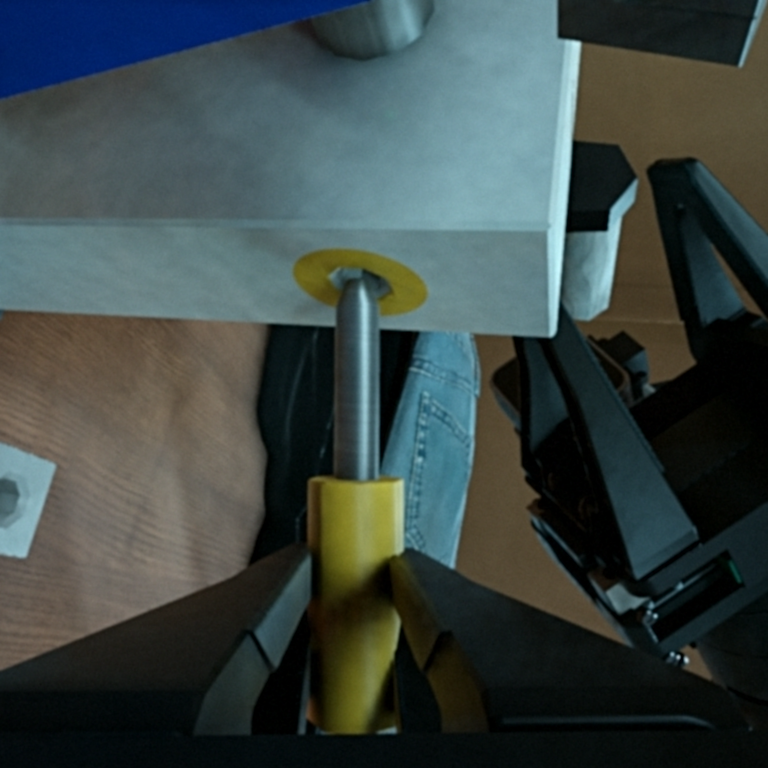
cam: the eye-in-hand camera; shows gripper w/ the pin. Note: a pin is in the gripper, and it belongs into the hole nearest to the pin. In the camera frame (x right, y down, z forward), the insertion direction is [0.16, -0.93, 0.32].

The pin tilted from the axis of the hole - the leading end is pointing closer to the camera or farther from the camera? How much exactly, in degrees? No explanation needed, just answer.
Closer, 15 deg
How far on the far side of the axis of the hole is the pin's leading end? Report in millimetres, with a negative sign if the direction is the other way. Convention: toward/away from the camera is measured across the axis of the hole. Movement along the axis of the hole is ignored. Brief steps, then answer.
Leading end at [357, 279], hole at [360, 284]
Gap along the axis ≈ 1.3 mm
Pushed straight in, it lands at [358, 273]
Its miss has a component of 11.1 px closer to the camera
Scale that way ≈ 2.44 px/mm
Offset = 11.1 / 2.44 = 4.5 mm
Answer: -4.5
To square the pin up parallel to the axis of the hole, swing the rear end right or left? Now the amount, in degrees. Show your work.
Leading end at [357, 279]
50 mm back along its center line: [355, 555]
If it were straight, that would be at [304, 557]
The difference has a component of 52.8 px right
At about 5.9 px/mm, that's 52.8 / 5.9 = 8.9 mm
Its rear end leans asin(8.9 / 50) = 10° that way, so its leading end points left
Answer: Left, 10 deg
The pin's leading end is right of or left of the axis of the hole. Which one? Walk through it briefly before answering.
Leading end at [357, 279], hole at [360, 284]
Gap along the axis ≈ 1.3 mm
Pushed straight in, it lands at [358, 273]
Its miss has a component of 3.4 px left
Scale that way ≈ 5.37 px/mm
Offset = 3.4 / 5.37 = 0.6 mm
Answer: Left
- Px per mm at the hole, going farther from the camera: 2.4
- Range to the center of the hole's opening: 13.2 cm
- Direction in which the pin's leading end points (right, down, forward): [0.00, -1.00, 0.05]
